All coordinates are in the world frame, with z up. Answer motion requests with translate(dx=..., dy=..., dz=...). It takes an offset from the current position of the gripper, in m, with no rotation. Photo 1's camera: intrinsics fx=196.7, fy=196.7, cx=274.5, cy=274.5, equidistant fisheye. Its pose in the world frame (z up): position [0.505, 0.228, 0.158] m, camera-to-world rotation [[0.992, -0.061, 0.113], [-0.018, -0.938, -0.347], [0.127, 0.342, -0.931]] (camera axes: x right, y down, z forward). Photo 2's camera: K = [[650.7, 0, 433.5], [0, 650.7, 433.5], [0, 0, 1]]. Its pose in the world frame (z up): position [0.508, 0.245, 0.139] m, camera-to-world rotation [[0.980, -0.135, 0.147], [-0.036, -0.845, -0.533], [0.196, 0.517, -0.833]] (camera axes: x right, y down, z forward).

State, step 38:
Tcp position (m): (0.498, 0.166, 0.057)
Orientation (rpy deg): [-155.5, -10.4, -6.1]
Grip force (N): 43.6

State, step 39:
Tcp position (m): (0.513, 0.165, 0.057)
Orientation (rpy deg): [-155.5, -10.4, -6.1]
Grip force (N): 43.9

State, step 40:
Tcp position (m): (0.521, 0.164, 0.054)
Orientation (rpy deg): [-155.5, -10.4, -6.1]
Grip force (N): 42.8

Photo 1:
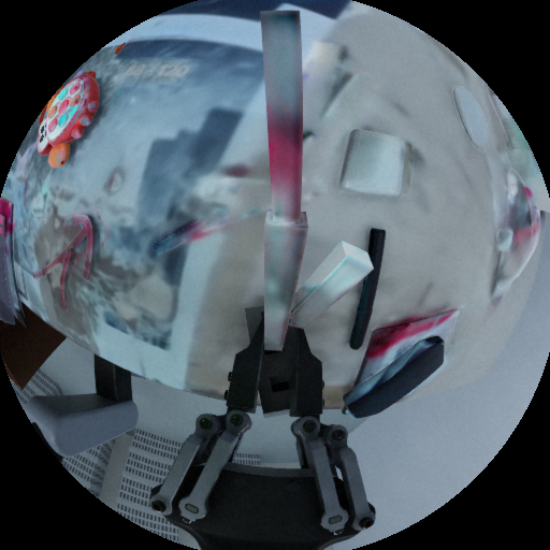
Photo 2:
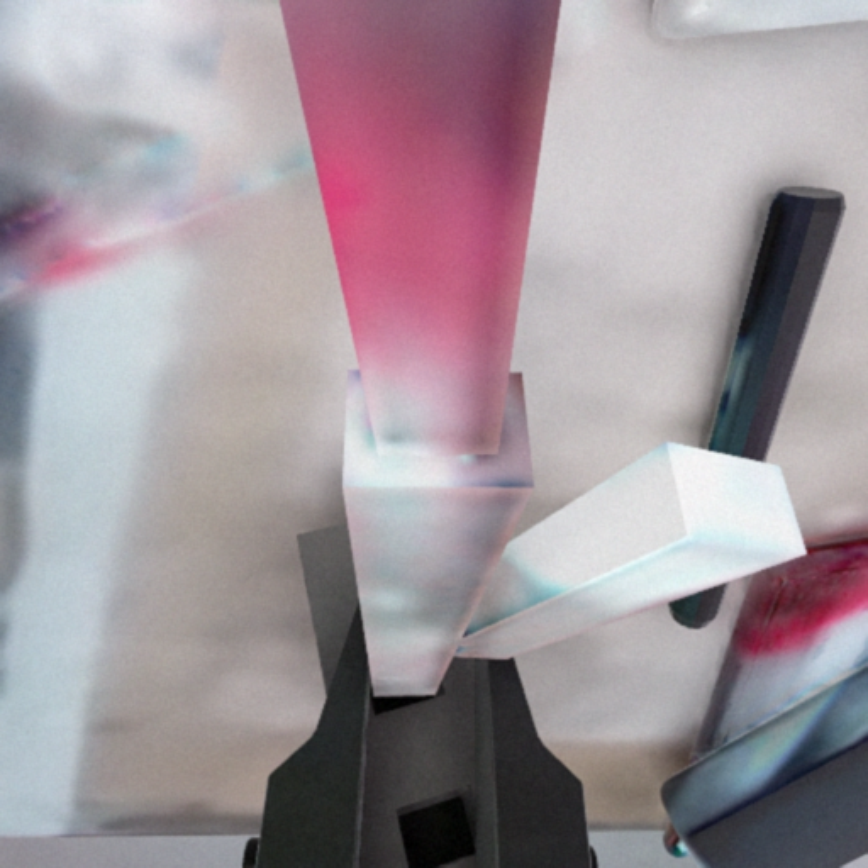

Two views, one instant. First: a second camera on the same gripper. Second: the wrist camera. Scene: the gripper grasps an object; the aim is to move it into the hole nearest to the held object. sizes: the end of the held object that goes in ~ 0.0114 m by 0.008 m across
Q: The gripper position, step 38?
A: (0.498, 0.166, 0.057)
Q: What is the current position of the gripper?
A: (0.521, 0.164, 0.054)
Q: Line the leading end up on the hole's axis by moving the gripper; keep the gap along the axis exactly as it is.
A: translate(dx=0.000, dy=0.000, dz=0.000)
